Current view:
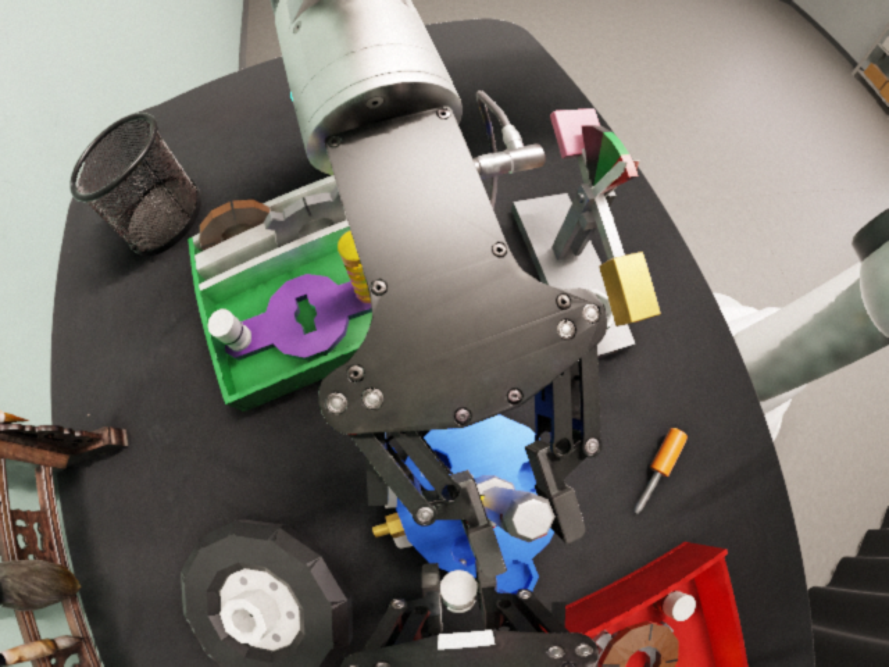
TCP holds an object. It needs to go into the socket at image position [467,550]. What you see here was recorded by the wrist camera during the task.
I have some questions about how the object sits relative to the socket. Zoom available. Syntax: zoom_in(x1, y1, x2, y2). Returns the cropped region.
zoom_in(410, 510, 560, 660)
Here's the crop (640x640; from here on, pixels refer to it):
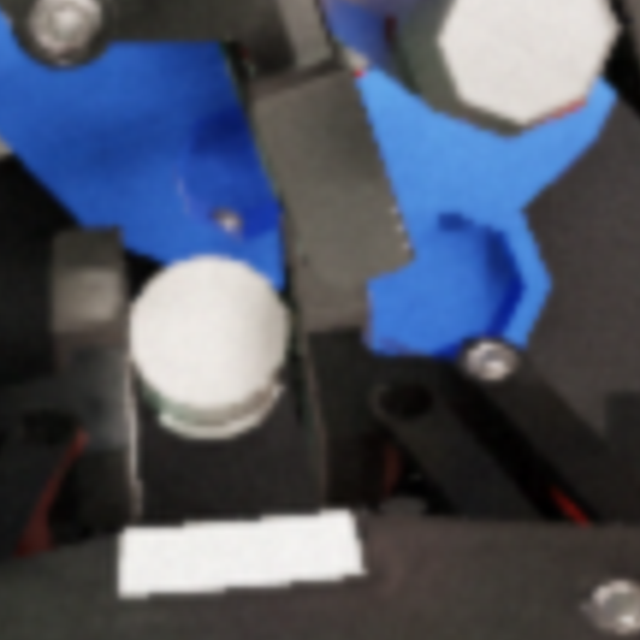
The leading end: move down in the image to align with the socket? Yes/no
No
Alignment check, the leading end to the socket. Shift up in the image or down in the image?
Up
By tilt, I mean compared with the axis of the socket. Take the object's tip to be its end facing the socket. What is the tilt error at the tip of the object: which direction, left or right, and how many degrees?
Right, 3°
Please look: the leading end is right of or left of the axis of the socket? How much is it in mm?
5.9 mm left
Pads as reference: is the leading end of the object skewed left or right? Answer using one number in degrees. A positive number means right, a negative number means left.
1
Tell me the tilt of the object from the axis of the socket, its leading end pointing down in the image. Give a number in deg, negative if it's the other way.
26
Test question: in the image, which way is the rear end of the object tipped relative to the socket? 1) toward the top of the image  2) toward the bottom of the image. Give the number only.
1
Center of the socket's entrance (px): [246, 171]
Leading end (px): [210, 374]
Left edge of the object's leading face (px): [138, 375]
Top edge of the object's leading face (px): [210, 308]
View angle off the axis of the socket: 11 deg
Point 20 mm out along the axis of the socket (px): [259, 198]
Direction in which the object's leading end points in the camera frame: [0.04, 0.72, 0.70]
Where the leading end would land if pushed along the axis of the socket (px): [203, 339]
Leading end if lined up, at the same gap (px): [257, 194]
